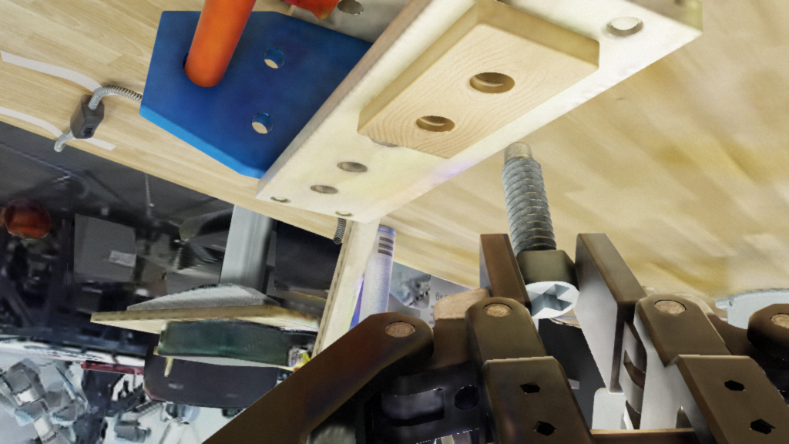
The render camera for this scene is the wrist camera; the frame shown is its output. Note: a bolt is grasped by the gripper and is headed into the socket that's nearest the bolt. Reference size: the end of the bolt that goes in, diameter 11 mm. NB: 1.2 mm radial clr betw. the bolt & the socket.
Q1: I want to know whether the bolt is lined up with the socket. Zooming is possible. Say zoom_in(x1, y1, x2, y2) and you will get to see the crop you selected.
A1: zoom_in(380, 0, 700, 320)
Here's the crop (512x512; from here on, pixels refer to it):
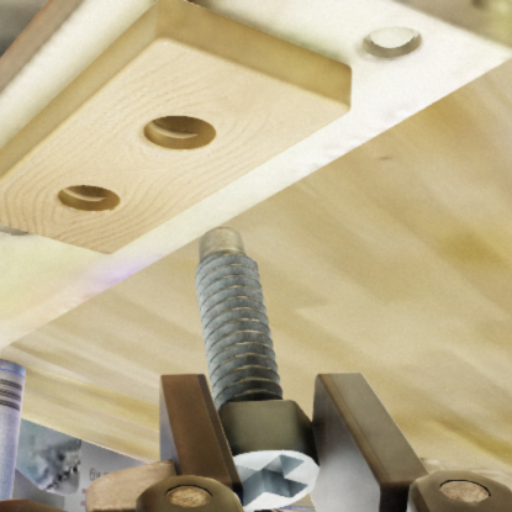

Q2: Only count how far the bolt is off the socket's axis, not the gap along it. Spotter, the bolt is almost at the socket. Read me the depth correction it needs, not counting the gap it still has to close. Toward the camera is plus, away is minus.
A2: +1 mm

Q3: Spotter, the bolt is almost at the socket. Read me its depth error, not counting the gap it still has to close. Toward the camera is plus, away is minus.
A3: -1 mm

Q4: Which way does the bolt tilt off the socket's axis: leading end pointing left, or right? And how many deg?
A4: left, 9 degrees

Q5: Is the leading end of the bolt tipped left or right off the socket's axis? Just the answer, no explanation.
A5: left

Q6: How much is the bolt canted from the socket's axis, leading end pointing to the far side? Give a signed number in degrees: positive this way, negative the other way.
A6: 20

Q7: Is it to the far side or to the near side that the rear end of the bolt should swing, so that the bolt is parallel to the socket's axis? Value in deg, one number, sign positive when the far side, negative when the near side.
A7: 20

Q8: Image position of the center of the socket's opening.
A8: (179, 134)

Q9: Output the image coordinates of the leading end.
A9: (220, 240)

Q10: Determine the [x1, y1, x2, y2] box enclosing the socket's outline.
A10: [143, 116, 216, 151]

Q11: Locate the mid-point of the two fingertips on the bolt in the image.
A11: (258, 431)

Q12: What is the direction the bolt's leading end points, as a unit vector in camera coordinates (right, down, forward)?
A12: [-0.02, -0.80, 0.61]

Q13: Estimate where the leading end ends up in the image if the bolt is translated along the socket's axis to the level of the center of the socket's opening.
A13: (226, 138)

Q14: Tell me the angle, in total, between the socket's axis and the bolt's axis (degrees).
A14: 22 degrees
